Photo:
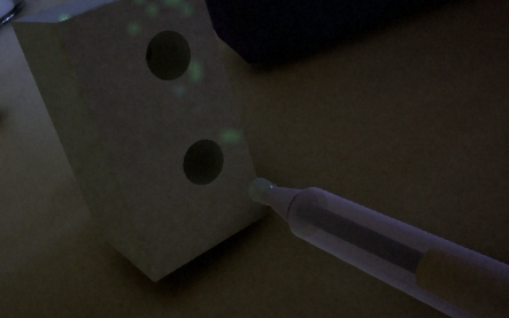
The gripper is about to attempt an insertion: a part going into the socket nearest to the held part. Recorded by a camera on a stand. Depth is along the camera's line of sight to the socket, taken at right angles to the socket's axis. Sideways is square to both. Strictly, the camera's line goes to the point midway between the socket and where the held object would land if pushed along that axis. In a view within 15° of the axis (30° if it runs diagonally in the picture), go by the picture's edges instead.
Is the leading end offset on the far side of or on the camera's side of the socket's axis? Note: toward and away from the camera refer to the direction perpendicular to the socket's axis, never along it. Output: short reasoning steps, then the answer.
Leading end at (258, 189), socket at (203, 162)
Gap along the axis ≈ 30.3 mm
Pushed straight in, it lands at (191, 161)
Its miss has a component of 12.3 px towards the camera
Scale that way ≈ 3.26 px/mm
Offset = 12.3 / 3.26 = 3.8 mm
Answer: camera's side

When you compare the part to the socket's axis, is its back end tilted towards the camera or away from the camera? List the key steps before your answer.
Leading end at (258, 189)
50 mm back along its center line: (463, 283)
If it were straight, that would be at (456, 272)
The difference has a component of 11.0 px away from the camera
At about 4.03 px/mm, that's 11.0 / 4.03 = 2.7 mm
Its back end leans asin(2.7 / 50) = 3° that way, so its leading end points towards the camera
Answer: away

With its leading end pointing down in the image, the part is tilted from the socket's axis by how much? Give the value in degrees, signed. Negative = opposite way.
-1

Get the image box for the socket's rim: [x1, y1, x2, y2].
[183, 139, 223, 184]

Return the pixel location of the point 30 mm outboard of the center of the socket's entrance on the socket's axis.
(271, 190)
